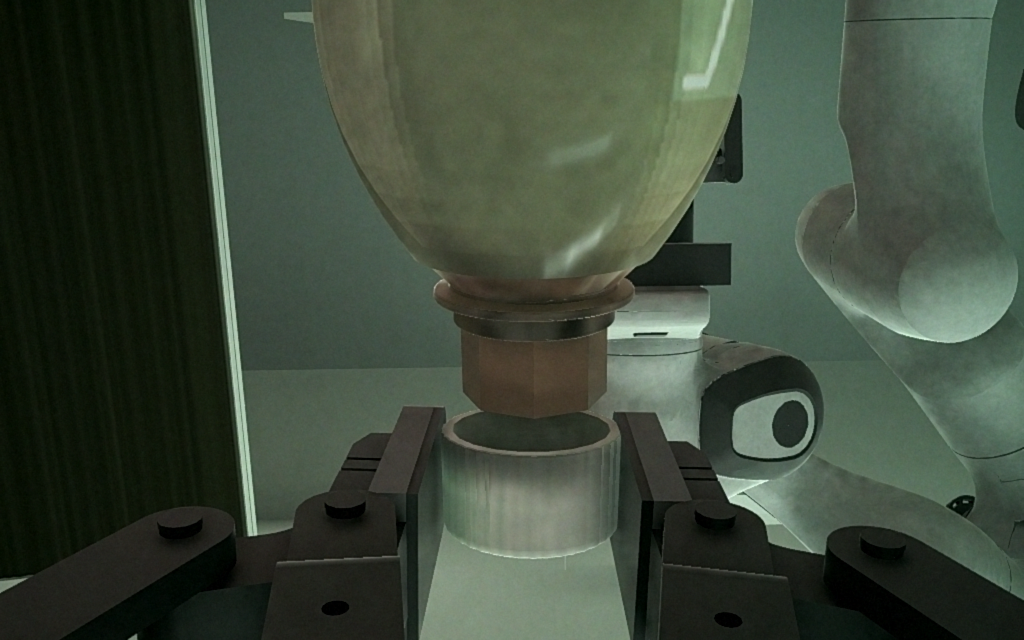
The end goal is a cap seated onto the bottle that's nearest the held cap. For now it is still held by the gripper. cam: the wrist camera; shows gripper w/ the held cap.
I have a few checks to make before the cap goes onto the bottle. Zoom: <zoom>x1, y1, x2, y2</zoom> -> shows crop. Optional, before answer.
<zoom>350, 280, 630, 560</zoom>
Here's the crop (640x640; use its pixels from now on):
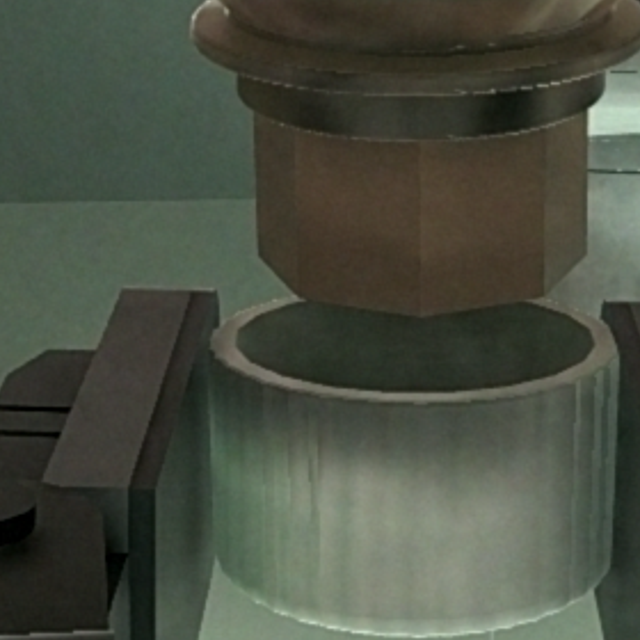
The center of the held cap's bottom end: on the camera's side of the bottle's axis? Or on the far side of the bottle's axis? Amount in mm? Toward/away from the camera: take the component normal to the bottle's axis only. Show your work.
Leading end at (414, 337), bottle at (422, 255)
Gap along the axis ≈ 3.5 mm
Pushed straight on, it lands at (414, 289)
Its miss has a component of 34.3 px towards the camera
Scale that way ≈ 5.08 px/mm
Offset = 34.3 / 5.08 = 6.8 mm
Final answer: Camera's side, 6.8 mm
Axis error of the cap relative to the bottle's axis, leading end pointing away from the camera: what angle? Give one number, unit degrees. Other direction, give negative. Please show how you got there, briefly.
Leading end at (414, 337)
10 mm back along its center line: (414, 474)
If it were straight, that would be at (415, 468)
The difference has a component of 6.8 px towards the camera
At about 6.35 px/mm, that's 6.8 / 6.35 = 1.1 mm
Its back end leans asin(1.1 / 10) = 6° that way, so its leading end points away from the camera
Final answer: 6
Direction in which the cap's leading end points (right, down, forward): [0.00, -0.99, -0.17]
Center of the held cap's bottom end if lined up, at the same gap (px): (422, 301)
